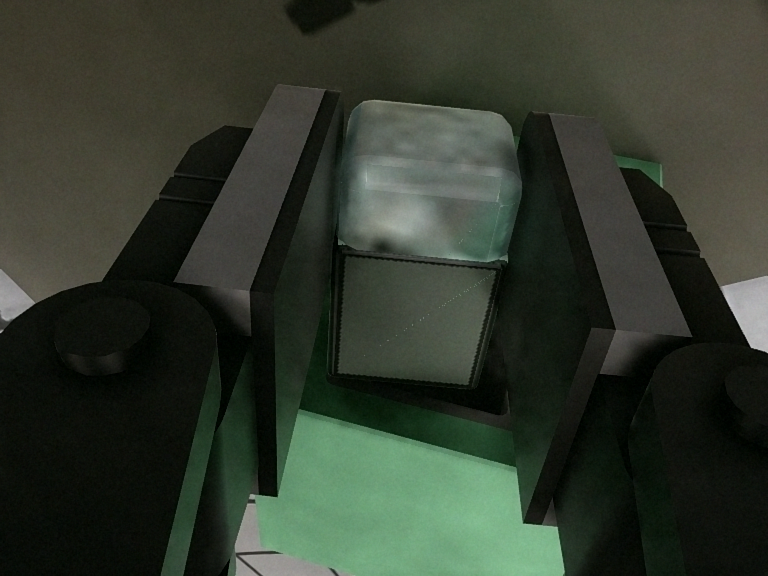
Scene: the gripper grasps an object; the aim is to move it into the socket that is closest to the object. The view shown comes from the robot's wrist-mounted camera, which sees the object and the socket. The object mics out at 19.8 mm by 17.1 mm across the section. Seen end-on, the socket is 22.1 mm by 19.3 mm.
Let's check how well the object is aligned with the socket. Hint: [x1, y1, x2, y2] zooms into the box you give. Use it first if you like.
[170, 30, 580, 440]
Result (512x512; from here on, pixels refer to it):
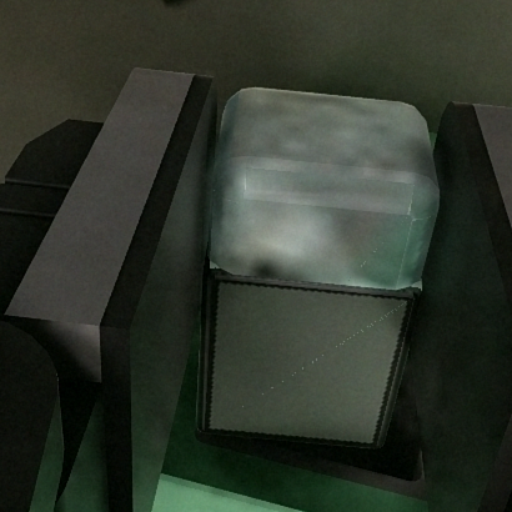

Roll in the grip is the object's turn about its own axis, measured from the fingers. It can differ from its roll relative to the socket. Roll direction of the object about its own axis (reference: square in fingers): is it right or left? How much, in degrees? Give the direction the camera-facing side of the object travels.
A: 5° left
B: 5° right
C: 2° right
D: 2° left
C

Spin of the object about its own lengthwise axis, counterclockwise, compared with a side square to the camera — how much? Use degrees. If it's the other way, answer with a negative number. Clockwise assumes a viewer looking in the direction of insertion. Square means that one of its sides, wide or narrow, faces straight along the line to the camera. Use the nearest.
5

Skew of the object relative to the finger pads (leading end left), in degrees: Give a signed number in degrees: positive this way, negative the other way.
0

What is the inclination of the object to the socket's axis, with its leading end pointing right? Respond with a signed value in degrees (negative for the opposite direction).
-1

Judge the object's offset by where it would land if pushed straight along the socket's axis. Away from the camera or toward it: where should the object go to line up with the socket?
Away from it

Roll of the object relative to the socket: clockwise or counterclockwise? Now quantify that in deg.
13° counterclockwise

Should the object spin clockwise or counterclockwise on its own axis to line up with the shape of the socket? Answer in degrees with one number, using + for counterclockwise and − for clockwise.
-13

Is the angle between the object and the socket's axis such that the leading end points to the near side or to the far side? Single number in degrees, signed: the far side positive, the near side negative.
-1
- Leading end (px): (291, 388)
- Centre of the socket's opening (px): (336, 393)
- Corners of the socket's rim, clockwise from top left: (266, 317), (443, 359), (420, 483), (217, 431)
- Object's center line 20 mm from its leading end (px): (313, 242)
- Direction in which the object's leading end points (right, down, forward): [-0.09, 0.75, 0.66]
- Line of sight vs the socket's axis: 44°
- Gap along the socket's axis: 1.9 mm
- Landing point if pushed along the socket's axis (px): (290, 399)
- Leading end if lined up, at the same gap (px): (338, 382)
